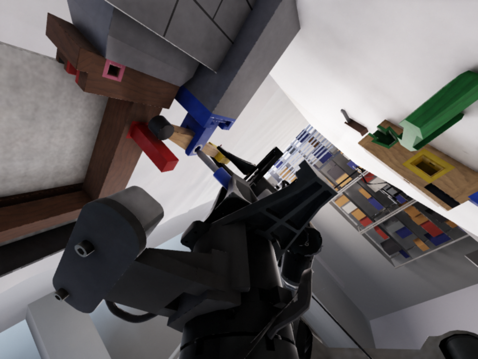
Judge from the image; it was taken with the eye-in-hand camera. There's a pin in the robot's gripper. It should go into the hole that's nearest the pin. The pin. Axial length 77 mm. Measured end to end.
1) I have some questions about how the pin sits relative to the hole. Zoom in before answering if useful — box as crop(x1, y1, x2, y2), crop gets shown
crop(140, 120, 240, 220)
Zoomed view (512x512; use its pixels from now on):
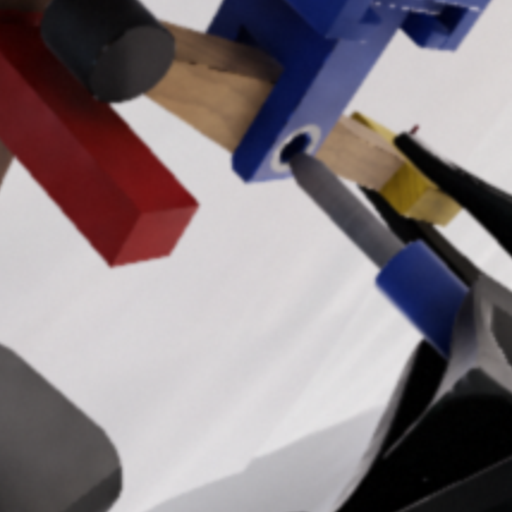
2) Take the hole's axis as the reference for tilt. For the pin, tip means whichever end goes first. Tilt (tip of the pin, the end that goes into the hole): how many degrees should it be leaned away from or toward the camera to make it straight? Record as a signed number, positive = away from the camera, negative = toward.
4.1°
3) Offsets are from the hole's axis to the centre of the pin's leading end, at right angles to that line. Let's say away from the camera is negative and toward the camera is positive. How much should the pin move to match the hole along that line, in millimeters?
-7.3 mm
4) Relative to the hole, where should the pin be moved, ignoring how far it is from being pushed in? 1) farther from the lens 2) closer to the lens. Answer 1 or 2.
1
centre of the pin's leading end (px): (295, 158)
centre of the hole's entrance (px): (295, 148)
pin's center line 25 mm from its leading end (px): (369, 234)
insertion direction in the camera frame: [-0.70, -0.70, 0.16]
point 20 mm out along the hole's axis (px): (351, 205)
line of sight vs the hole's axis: 64.1°
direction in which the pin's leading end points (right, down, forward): [-0.70, -0.71, 0.09]
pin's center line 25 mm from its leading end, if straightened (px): (367, 232)
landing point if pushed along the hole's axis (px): (280, 143)
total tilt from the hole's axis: 4.1°
